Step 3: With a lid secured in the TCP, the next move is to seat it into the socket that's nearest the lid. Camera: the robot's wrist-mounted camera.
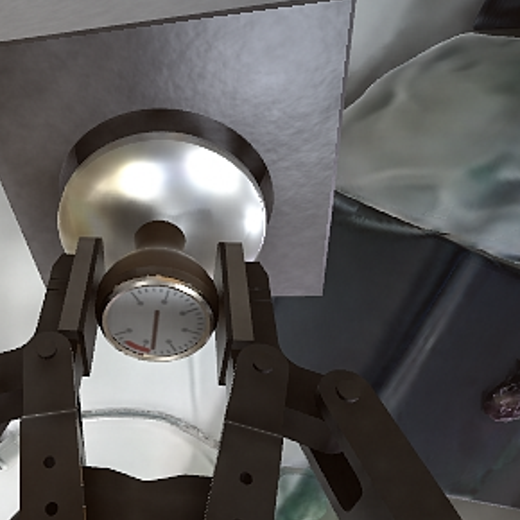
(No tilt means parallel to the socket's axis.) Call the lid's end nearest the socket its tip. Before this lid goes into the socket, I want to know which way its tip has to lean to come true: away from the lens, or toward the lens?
Toward the lens
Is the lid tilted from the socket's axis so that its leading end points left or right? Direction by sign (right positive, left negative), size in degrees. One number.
-3
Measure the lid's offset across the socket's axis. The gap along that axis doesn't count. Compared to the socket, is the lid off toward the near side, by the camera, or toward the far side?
Toward the far side, 4 mm.
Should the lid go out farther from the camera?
No
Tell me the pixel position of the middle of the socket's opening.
(162, 204)
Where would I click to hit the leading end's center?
(160, 227)
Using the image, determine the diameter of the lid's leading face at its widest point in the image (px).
207
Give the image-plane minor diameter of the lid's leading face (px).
169
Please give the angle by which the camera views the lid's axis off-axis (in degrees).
35
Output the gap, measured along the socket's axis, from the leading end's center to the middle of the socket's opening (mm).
8
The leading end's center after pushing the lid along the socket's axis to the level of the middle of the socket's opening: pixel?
(162, 212)
